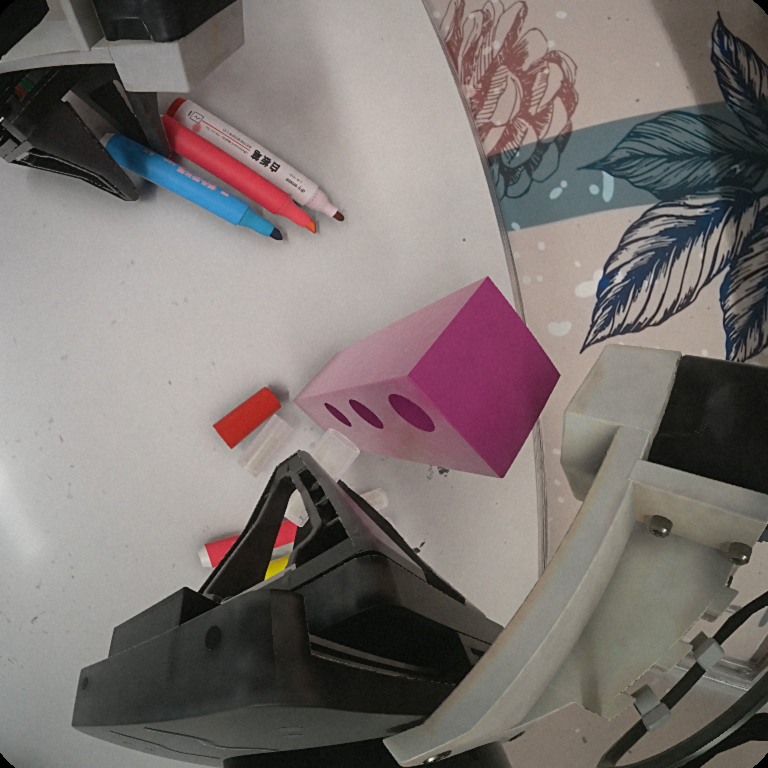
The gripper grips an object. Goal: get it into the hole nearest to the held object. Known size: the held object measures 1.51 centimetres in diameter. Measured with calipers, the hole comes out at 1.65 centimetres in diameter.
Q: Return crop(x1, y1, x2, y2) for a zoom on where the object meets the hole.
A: crop(220, 340, 420, 540)
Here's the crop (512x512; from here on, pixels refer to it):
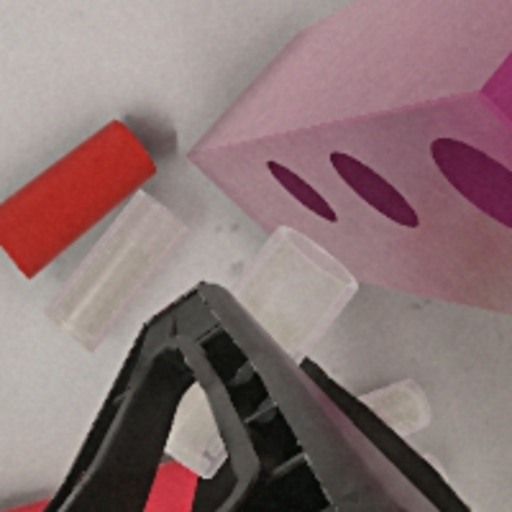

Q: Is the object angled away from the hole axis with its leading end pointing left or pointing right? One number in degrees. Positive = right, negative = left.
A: -2

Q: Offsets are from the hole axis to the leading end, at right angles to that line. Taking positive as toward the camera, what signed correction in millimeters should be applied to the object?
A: +7 mm

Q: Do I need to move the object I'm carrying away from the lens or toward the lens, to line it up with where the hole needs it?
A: I need to move it toward the lens.

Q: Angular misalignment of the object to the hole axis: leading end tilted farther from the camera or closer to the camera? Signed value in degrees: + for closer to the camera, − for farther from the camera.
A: -1

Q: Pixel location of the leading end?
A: (318, 257)

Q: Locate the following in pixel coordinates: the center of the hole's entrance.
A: (373, 190)

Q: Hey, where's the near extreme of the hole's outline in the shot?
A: (383, 178)

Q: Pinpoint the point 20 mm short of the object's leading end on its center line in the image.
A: (236, 361)

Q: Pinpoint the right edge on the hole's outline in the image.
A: (417, 226)

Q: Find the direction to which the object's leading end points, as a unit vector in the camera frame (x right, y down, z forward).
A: [0.58, -0.73, 0.36]

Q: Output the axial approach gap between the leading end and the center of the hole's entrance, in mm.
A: 12

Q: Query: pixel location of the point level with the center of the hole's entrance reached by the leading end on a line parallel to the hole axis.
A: (366, 200)
